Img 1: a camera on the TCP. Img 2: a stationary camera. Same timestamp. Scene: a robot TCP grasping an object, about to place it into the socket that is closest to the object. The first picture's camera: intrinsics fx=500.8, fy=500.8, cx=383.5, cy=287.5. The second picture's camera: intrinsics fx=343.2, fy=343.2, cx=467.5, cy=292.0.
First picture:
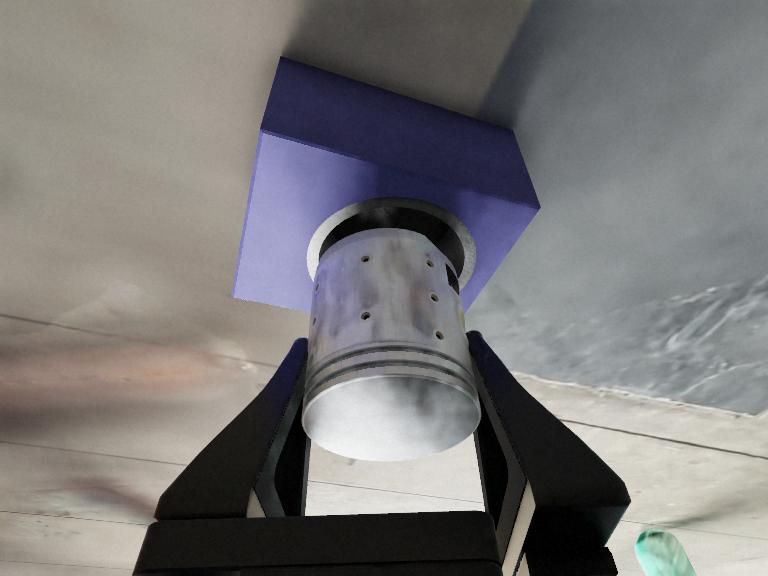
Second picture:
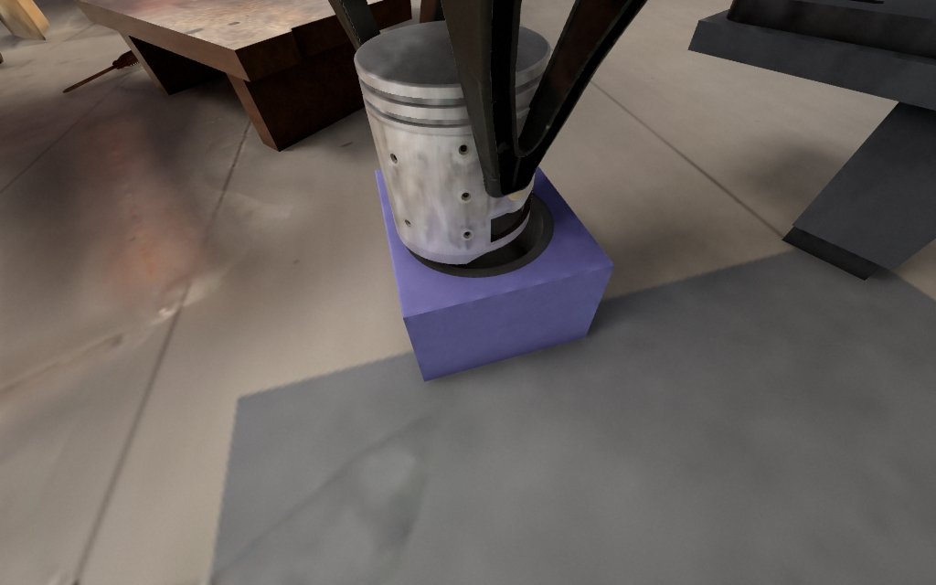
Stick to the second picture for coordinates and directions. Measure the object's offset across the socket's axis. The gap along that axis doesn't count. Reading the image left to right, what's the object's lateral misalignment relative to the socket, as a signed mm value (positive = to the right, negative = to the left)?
-6.1 mm
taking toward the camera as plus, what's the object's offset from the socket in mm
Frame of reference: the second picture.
+1.0 mm
